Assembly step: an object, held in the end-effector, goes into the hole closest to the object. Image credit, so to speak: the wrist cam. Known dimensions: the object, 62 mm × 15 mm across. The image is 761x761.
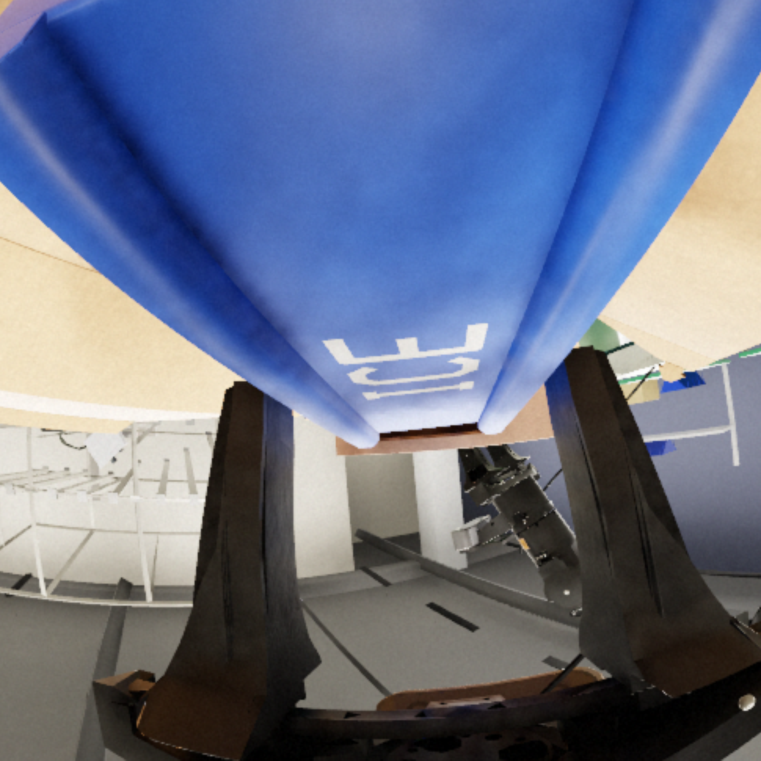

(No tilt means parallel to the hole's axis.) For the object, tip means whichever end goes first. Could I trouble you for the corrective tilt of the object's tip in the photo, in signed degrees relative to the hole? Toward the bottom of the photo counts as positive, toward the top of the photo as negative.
-9°
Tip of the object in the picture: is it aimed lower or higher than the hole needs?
lower
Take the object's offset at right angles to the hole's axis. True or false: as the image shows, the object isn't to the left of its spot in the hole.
False
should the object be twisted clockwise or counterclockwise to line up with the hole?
clockwise
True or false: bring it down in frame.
False
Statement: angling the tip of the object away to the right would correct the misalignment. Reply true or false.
false
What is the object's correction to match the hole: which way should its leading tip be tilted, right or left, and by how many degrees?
Left, 2 degrees
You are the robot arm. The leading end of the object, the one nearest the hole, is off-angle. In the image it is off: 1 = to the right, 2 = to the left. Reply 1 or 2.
1
